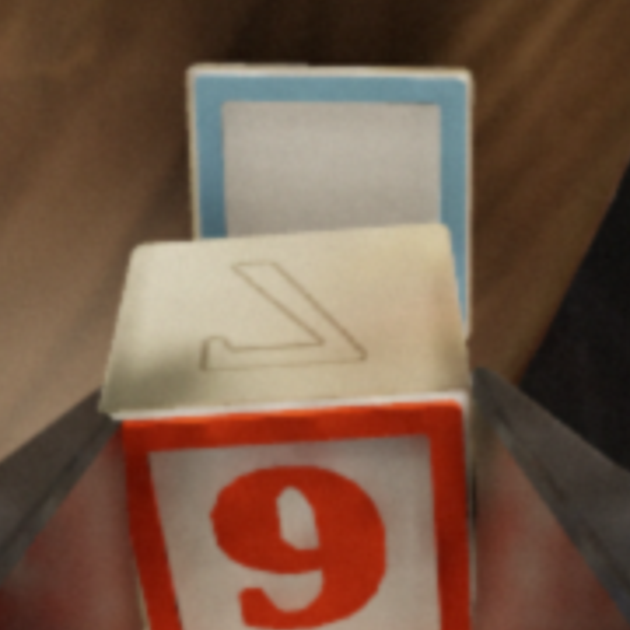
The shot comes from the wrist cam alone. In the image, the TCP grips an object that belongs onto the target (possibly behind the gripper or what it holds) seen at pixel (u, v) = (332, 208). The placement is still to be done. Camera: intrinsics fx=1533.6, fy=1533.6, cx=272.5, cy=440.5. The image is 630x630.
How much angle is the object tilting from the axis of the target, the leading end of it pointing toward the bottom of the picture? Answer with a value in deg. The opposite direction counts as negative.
-21
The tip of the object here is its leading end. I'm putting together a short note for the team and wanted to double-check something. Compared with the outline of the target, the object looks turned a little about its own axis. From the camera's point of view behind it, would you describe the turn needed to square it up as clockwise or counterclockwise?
Clockwise
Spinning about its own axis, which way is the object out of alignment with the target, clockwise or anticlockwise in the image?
It's out anticlockwise.
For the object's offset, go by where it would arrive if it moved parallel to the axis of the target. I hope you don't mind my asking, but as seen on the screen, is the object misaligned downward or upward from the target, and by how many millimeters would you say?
Downward, 13.1 mm
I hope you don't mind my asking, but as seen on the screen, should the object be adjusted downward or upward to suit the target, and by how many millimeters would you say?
Upward, 13.1 mm
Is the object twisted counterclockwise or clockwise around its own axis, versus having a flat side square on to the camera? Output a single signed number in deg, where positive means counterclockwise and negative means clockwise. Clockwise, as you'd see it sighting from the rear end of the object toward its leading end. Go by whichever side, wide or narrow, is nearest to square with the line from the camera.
6
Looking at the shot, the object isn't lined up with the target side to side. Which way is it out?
Left
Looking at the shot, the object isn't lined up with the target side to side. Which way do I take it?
Right
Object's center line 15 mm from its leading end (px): (301, 455)
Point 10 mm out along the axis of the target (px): (333, 222)
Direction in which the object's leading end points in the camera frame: [0.03, -0.61, 0.79]
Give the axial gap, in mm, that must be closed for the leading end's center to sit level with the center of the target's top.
Hard to tell when looking along the axis: about 11 to 28 mm. A look from the side would help.
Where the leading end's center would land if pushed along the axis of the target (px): (303, 330)
